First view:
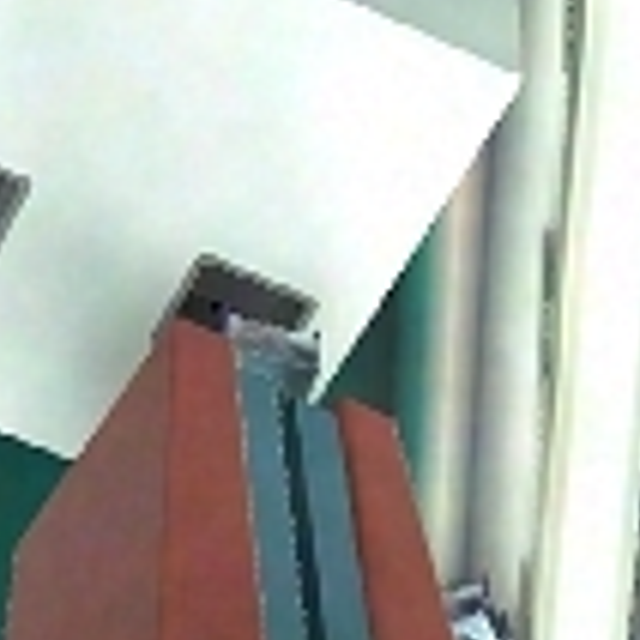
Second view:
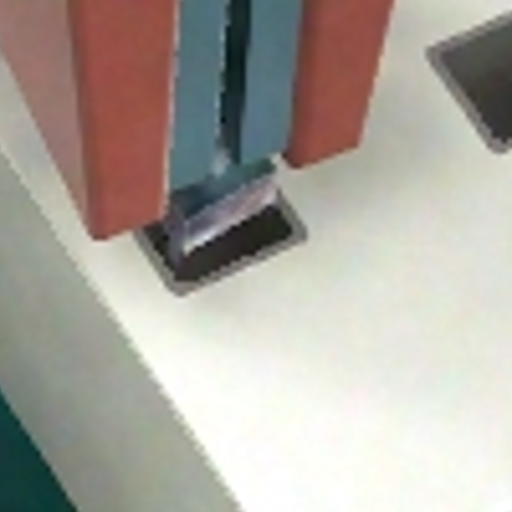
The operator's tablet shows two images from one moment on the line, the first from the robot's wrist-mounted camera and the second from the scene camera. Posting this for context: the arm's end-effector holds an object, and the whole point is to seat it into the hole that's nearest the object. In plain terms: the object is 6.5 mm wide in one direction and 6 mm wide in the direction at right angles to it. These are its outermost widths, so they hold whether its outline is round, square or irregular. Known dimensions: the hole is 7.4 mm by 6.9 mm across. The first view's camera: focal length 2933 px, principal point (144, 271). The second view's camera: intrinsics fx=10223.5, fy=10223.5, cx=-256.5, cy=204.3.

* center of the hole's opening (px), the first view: (234, 321)
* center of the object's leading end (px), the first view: (256, 349)
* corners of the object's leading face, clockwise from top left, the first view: (223, 302), (319, 331), (289, 395), (194, 366)
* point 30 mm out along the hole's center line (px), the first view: (210, 634)
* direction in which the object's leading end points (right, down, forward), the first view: [0.02, -0.55, 0.84]
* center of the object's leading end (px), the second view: (197, 202)
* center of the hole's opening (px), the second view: (208, 214)
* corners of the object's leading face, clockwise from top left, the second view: (121, 196), (218, 140), (273, 209), (175, 265)
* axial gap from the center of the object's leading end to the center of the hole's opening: 3.3 mm
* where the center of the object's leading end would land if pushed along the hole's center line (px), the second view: (195, 236)
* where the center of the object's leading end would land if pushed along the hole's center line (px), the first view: (258, 319)
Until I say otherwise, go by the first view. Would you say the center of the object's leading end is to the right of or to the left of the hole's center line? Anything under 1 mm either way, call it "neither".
right
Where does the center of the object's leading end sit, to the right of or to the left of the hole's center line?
right
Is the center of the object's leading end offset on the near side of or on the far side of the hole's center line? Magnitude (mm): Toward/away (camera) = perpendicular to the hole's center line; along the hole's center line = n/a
near side, 0.3 mm
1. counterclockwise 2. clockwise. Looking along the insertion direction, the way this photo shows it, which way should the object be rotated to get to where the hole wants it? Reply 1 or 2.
2
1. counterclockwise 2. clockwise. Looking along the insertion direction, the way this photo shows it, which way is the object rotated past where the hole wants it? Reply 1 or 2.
1
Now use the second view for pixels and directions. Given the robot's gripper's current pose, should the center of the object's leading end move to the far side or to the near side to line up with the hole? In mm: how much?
far side, 1.5 mm
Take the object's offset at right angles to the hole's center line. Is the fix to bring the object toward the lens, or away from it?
Away from the lens, 1.5 mm.
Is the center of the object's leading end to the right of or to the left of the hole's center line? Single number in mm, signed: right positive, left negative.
-0.6
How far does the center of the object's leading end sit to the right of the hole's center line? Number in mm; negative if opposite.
-0.6
